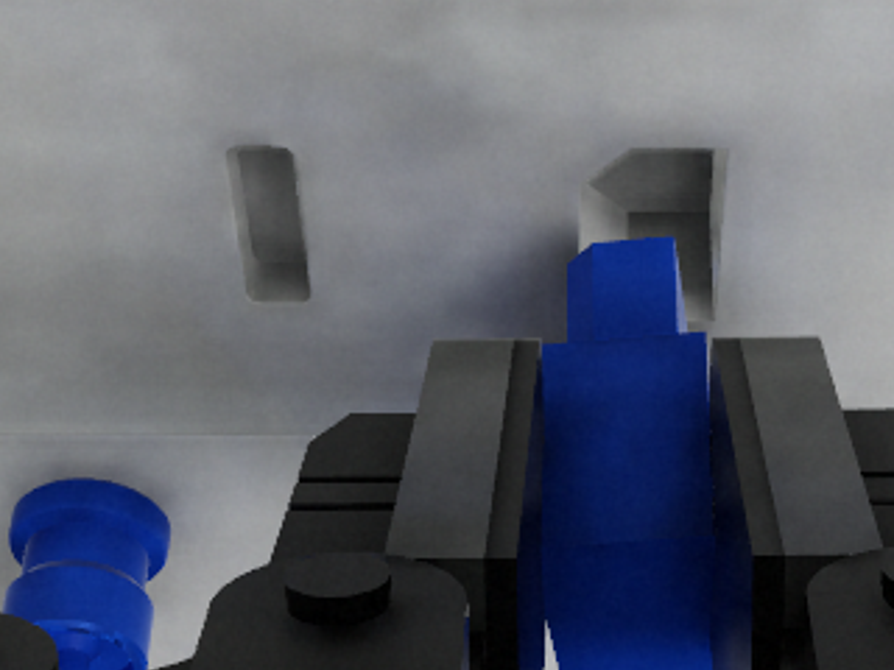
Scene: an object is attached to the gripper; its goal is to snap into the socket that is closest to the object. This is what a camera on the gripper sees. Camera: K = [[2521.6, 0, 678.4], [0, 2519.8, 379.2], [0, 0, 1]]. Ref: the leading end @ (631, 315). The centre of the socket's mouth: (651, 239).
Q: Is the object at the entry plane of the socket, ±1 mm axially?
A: No
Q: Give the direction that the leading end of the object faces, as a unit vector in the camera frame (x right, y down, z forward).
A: [-0.03, -0.79, 0.61]
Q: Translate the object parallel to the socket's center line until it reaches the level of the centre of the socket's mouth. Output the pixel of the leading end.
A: (631, 273)
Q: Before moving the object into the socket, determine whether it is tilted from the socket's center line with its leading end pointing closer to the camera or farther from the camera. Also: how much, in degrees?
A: 0 degrees
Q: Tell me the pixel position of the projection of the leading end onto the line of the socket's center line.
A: (652, 282)
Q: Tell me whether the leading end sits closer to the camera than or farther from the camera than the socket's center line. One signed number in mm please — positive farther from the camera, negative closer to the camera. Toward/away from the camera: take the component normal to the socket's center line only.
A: 3.7
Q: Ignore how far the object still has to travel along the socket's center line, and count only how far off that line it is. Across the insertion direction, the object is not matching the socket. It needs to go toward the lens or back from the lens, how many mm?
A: Toward the lens, 3.7 mm.
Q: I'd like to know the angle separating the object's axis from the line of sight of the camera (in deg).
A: 51 degrees
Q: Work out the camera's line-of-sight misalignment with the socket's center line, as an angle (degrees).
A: 49 degrees
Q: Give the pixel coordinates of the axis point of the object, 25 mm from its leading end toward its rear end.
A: (638, 609)
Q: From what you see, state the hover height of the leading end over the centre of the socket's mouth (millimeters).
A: 4.0 mm
